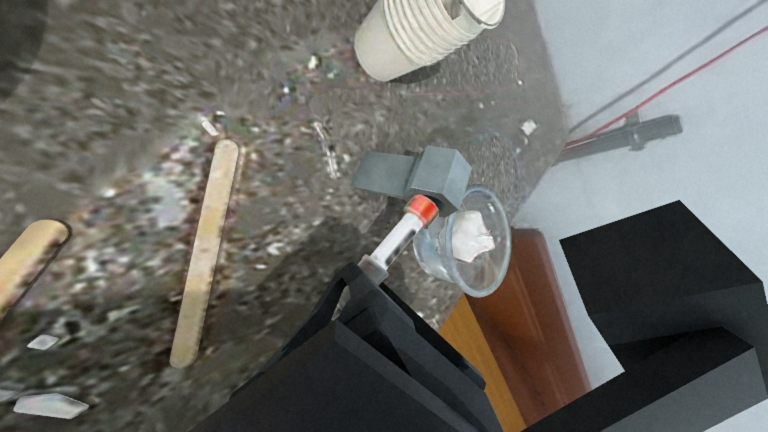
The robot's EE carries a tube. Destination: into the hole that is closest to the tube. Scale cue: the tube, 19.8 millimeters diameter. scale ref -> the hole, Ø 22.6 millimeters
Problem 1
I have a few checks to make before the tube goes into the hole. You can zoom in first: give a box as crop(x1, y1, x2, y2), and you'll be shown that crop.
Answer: crop(350, 130, 540, 320)
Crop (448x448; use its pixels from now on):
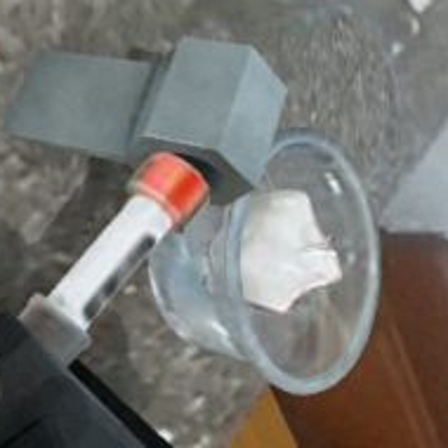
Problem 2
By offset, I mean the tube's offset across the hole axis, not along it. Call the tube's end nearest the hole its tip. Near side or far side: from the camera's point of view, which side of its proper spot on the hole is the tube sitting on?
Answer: Near side
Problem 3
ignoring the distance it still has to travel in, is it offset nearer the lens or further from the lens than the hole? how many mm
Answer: nearer the lens, 8 mm
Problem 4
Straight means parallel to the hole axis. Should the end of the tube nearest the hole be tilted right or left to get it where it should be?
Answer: left
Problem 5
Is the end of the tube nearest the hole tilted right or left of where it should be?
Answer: right
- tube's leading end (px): (182, 174)
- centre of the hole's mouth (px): (186, 173)
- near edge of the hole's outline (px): (192, 156)
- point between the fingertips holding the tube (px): (23, 351)
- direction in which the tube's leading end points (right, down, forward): [0.64, -0.73, 0.23]
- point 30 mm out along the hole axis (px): (153, 269)
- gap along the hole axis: 4 mm
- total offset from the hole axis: 8 mm
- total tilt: 19 deg
